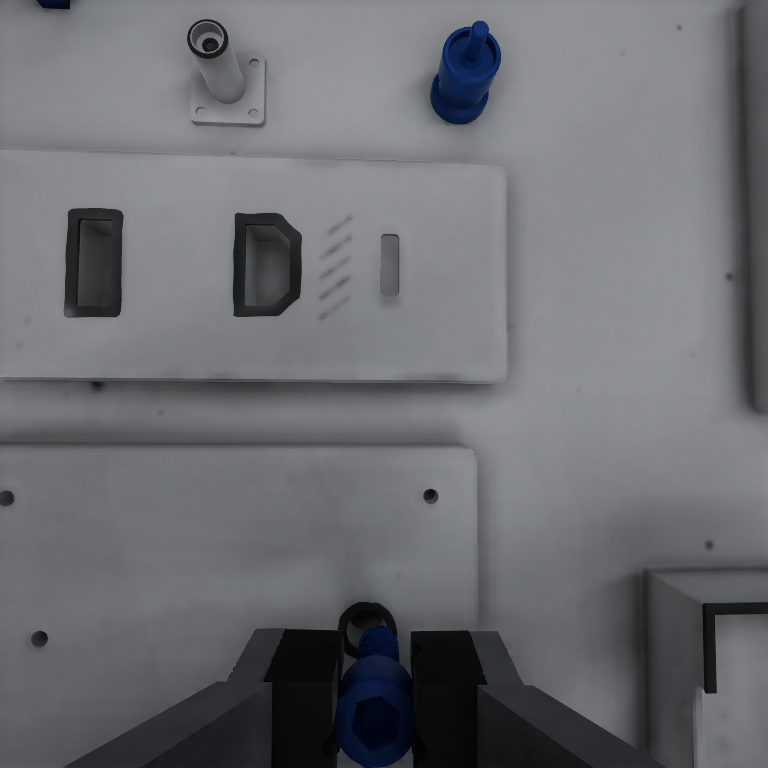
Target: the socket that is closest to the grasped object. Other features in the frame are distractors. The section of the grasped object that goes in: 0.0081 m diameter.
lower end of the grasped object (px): (378, 645)
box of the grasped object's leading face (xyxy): [359, 624, 398, 666]
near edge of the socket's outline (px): (365, 610)
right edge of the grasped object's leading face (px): (398, 643)
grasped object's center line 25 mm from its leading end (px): (375, 711)
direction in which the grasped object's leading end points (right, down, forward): [0.01, 0.14, 0.99]
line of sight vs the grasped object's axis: 21 degrees
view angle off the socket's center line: 25 degrees
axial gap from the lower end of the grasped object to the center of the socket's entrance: 4.4 mm
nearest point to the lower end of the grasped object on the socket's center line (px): (367, 641)
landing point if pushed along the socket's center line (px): (378, 634)

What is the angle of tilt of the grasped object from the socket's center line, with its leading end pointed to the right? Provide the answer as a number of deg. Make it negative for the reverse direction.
3

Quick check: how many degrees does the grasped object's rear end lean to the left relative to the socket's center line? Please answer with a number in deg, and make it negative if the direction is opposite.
3

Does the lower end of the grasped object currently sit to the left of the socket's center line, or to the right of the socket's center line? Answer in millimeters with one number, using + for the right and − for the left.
2.4

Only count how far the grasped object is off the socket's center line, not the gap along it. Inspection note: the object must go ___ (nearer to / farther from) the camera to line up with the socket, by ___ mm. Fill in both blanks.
Nearer to, 0.9 mm

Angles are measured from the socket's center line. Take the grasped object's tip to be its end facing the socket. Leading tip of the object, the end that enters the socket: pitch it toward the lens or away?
Toward the lens

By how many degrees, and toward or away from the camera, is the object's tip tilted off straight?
6 degrees, away from the camera.
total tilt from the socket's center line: 6 degrees
